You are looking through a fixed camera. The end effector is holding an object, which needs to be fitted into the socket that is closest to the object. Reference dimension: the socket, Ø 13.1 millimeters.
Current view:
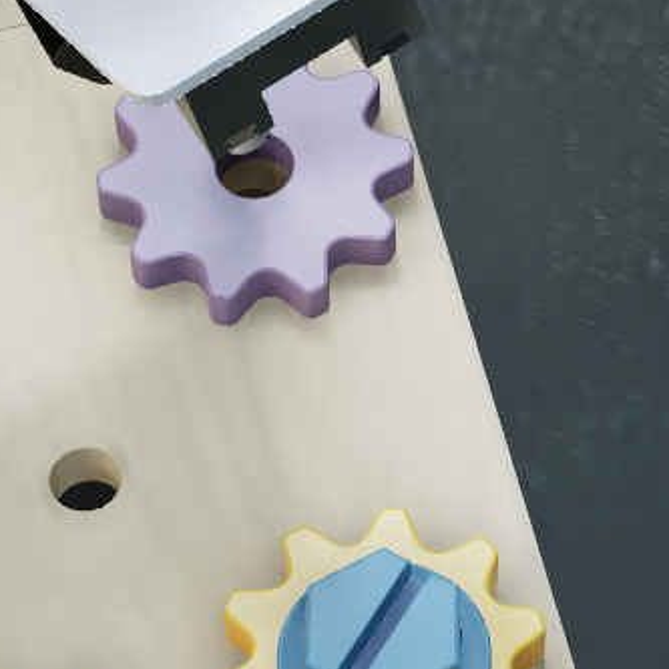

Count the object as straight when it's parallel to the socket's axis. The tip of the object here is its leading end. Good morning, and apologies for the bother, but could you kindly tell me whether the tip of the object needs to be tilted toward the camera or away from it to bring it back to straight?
Toward
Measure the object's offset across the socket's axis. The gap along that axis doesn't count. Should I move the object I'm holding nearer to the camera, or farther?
I should move it nearer.
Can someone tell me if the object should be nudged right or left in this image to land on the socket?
It should be nudged right.
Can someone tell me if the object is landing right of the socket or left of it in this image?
It's landing left of it.
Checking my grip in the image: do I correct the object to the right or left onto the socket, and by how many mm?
Right, 1.8 mm
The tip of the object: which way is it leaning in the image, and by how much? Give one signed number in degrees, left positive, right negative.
-8°
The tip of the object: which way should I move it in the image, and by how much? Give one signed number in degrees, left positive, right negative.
8°
